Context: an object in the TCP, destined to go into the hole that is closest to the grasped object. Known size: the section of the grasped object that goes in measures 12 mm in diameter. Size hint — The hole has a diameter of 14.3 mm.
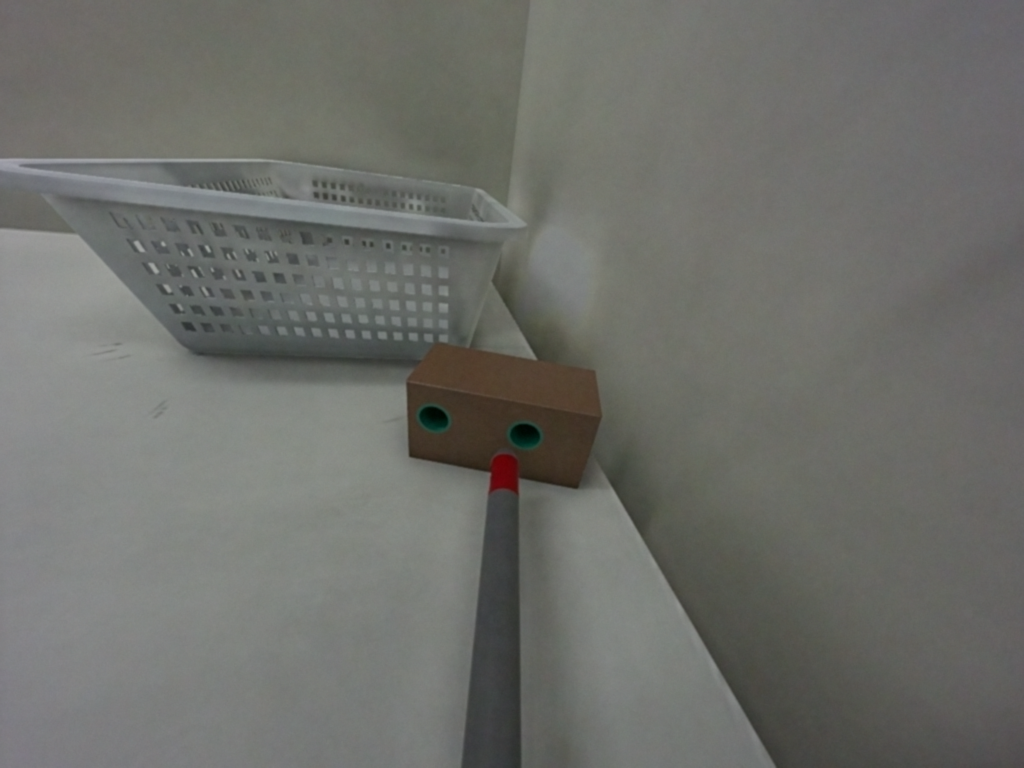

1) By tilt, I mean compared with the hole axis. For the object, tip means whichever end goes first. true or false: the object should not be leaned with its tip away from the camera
true
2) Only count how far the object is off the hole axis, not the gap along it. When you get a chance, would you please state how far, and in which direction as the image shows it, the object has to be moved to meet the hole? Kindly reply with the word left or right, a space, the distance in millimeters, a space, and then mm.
right 7 mm
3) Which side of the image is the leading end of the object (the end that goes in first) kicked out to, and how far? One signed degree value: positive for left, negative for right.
6°
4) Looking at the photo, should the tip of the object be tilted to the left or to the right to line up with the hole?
To the right.
